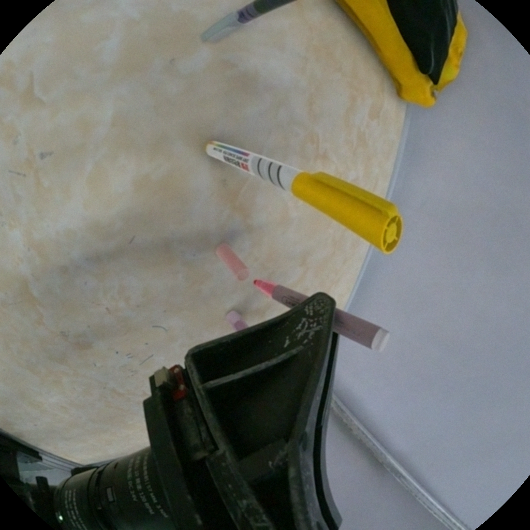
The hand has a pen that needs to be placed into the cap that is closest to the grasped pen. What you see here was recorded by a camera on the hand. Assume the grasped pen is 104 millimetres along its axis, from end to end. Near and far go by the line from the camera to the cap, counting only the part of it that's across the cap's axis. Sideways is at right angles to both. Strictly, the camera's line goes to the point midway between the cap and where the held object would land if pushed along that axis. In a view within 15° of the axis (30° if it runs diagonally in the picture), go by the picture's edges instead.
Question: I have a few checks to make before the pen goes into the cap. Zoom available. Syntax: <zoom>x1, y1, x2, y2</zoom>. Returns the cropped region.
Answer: <zoom>200, 230, 300, 330</zoom>
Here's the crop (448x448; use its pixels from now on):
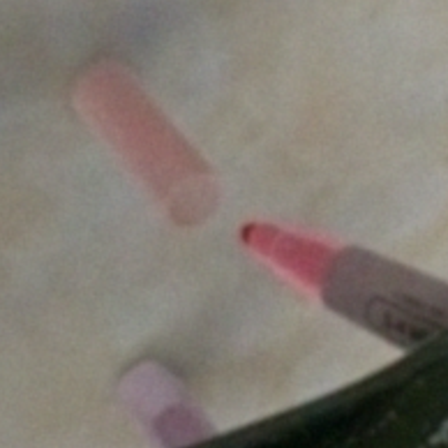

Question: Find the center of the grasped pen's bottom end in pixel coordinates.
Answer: (241, 228)

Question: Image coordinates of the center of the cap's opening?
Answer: (195, 201)

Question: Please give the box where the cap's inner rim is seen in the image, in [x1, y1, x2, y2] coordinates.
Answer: [168, 176, 222, 227]

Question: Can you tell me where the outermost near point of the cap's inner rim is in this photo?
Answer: (181, 185)

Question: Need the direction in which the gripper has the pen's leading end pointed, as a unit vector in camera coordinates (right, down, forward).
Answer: [-0.63, -0.24, 0.74]

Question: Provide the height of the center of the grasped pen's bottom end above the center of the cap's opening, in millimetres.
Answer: 11

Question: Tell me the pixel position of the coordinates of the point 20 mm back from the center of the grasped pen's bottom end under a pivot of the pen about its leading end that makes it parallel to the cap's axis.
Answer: (306, 302)

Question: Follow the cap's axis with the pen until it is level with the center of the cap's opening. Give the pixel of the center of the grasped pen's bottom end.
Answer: (209, 190)

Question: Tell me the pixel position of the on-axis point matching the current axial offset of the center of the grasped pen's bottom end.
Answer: (227, 240)

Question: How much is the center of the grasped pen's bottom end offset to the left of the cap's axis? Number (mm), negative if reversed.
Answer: -3

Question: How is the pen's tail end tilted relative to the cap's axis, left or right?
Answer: Right

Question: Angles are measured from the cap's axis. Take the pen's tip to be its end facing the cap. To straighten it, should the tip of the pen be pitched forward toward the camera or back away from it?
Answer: The tip should be pitched forward toward the camera.

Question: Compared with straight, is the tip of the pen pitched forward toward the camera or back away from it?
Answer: The tip is pitched back away from the camera.

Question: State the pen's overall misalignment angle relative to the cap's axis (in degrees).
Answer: 19
